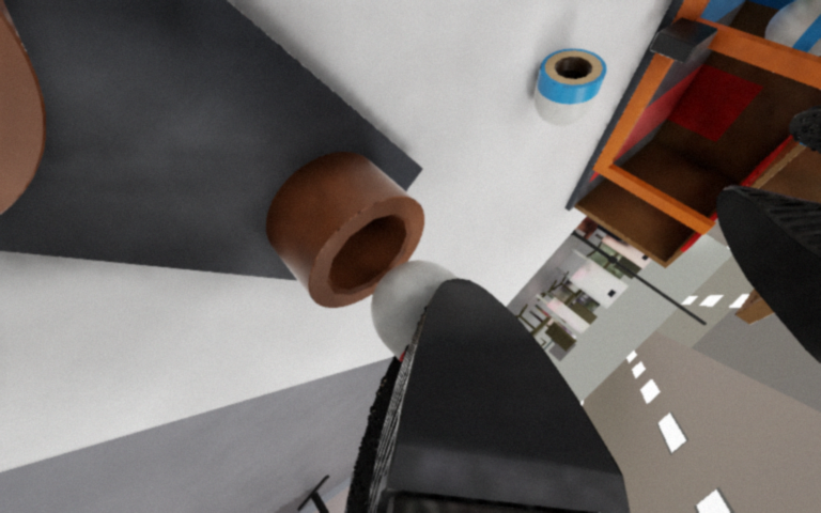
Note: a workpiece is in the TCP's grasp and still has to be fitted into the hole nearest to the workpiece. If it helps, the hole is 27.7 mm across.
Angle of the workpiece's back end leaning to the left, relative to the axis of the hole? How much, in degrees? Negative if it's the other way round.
-1

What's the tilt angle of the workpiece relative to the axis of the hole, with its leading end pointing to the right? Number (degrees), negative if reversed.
-1

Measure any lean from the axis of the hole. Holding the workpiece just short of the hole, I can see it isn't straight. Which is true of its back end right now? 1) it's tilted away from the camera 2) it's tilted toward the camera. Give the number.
1

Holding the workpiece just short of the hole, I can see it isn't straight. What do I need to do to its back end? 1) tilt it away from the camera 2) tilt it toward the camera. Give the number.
2
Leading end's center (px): (386, 275)
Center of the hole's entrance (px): (372, 256)
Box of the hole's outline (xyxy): [329, 216, 410, 293]
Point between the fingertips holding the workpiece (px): (435, 295)
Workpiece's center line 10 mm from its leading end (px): (410, 299)
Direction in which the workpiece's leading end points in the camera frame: [-0.70, -0.67, 0.27]
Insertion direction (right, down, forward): [-0.65, -0.63, 0.43]
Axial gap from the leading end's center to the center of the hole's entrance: 7.7 mm
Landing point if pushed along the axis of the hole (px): (370, 258)
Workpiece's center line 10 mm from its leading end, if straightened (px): (409, 299)
